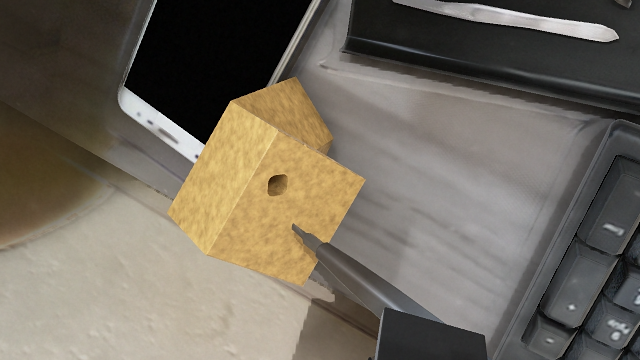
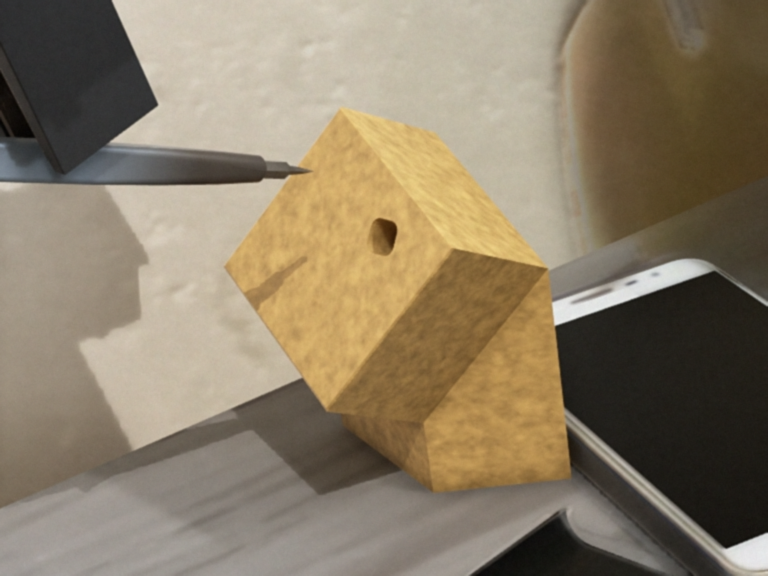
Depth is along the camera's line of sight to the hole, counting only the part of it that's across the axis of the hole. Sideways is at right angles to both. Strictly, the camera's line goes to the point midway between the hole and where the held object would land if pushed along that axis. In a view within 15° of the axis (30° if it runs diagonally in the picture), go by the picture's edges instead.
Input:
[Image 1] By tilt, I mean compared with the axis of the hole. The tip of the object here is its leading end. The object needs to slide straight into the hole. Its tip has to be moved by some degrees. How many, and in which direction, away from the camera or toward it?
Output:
11.7 degrees, away from the camera.
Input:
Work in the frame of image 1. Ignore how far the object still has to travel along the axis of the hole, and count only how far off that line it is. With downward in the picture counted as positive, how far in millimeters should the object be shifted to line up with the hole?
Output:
-8 mm
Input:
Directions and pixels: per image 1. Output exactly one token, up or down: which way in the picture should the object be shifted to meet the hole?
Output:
up
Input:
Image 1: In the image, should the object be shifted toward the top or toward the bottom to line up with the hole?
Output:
Toward the top
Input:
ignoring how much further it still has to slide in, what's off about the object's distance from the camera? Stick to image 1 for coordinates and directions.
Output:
it's too close
